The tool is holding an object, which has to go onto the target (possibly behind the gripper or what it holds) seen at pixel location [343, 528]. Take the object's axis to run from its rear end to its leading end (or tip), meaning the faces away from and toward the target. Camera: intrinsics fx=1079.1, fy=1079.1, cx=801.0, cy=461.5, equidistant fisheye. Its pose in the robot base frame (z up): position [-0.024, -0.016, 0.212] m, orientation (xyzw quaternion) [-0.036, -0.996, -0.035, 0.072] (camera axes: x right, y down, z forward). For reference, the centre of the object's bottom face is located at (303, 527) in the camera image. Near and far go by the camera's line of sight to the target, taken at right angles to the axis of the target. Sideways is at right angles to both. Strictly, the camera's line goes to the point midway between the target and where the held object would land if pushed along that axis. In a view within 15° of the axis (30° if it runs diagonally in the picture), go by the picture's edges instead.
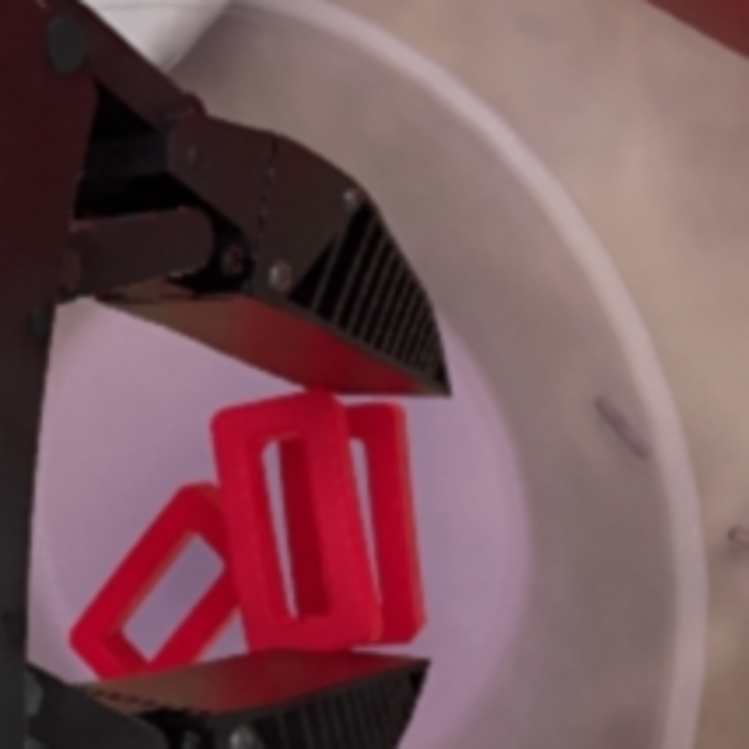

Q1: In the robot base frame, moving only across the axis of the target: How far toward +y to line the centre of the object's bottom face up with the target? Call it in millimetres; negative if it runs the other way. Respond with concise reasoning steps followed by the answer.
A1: Move toward the bottom of the picture ≈ 3.2 mm, along [-0.31, 0.95, 0.00]
Move further from the camera ≈ -6.1 mm, along [0.95, 0.31, 0.00]
y: 3.2 × 0.95 + -6.1 × 0.31 = 1.1 mm
Answer: 1.1
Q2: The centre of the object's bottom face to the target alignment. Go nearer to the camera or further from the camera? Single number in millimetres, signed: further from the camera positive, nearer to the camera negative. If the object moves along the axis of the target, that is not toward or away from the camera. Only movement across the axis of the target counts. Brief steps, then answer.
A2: Leading end at (303, 527), target at (343, 528)
Gap along the axis ≈ 3.6 mm
Pushed straight on, it lands at (309, 525)
Its miss has a component of 30.0 px further from the camera
Scale that way ≈ 4.93 px/mm
Offset = 30.0 / 4.93 = 6.1 mm
Answer: -6.1
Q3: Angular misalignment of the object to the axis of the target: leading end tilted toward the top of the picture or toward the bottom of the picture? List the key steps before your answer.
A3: Leading end at (303, 527)
10 mm back along its center line: (287, 526)
If it were straight, that would be at (286, 534)
The difference has a component of 7.2 px toward the top of the picture
At about 5.7 px/mm, that's 7.2 / 5.7 = 1.3 mm
Its rear end leans asin(1.3 / 10) = 7° that way, so its leading end points toward the bottom of the picture
Answer: down
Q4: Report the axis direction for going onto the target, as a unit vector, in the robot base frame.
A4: [0.00, 0.00, -1.00]
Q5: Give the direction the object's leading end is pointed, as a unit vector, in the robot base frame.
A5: [0.03, 0.14, -0.99]
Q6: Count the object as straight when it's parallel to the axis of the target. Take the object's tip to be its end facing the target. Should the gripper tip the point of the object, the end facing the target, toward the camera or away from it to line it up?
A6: Toward the camera
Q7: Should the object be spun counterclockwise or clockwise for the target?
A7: Clockwise
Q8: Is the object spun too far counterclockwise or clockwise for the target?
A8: Counterclockwise
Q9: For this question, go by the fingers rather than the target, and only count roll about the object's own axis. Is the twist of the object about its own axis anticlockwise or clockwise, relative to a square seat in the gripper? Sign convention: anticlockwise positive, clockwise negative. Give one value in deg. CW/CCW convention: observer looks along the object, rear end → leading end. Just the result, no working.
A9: 15
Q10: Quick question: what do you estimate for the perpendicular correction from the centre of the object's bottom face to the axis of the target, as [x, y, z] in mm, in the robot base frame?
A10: [-6.8, 1.1, 0.0]
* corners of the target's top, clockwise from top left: (272, 410), (394, 399), (418, 646), (298, 652)
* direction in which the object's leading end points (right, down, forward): [-0.17, 0.08, 0.98]
